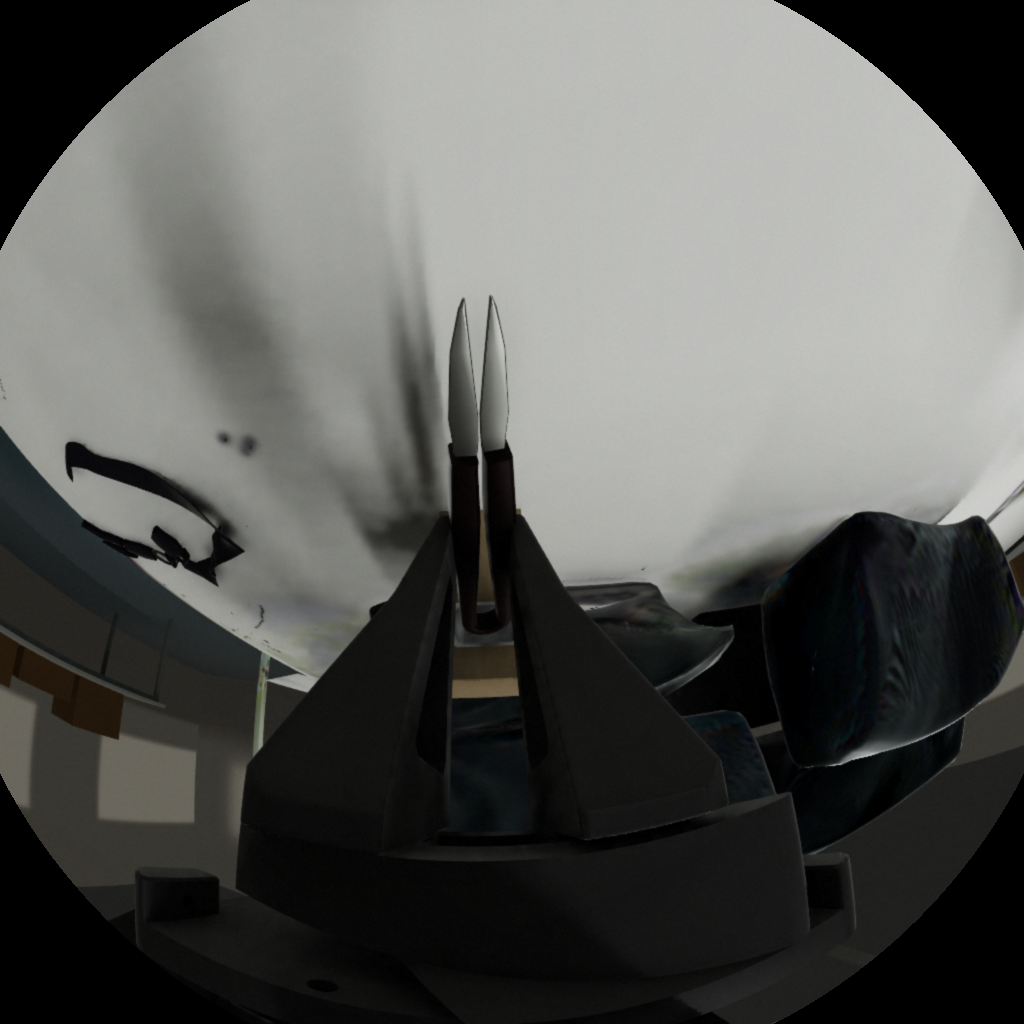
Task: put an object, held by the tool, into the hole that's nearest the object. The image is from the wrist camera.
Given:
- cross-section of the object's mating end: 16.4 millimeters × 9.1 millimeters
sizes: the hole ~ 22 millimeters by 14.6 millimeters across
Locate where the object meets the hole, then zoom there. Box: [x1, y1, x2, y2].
[360, 500, 590, 730]
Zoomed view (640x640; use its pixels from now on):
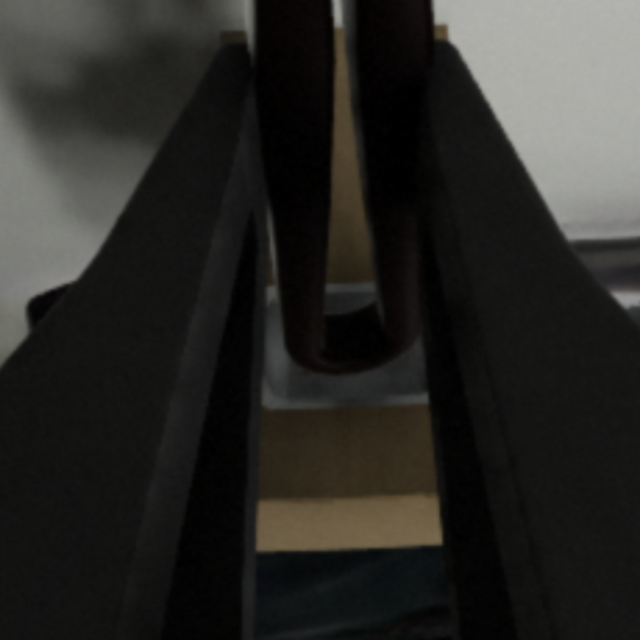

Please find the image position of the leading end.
(351, 351)

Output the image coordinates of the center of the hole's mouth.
(350, 343)

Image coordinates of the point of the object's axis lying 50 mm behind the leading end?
(339, 76)

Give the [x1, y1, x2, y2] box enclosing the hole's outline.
[265, 288, 439, 400]

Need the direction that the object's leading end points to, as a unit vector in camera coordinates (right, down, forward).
[-0.03, 0.72, 0.69]

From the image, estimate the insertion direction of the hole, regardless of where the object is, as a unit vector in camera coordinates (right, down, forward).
[-0.04, 0.58, 0.81]

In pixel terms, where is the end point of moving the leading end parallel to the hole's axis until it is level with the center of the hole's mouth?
(351, 361)

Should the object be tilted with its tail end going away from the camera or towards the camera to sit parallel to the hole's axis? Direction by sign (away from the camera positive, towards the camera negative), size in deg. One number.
-10

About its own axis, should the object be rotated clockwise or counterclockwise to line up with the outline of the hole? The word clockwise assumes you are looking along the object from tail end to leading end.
Clockwise

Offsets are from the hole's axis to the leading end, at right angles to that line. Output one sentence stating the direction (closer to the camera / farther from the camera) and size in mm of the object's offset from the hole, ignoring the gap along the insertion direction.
The object is 2 mm closer to the camera.

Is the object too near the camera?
Yes

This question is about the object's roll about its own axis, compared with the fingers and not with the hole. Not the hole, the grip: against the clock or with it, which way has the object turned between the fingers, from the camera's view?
against

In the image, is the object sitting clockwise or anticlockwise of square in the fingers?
anticlockwise

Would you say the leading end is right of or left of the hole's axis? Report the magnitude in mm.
0 mm

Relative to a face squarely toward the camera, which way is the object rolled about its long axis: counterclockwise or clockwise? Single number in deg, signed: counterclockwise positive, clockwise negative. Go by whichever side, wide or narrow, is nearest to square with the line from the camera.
8
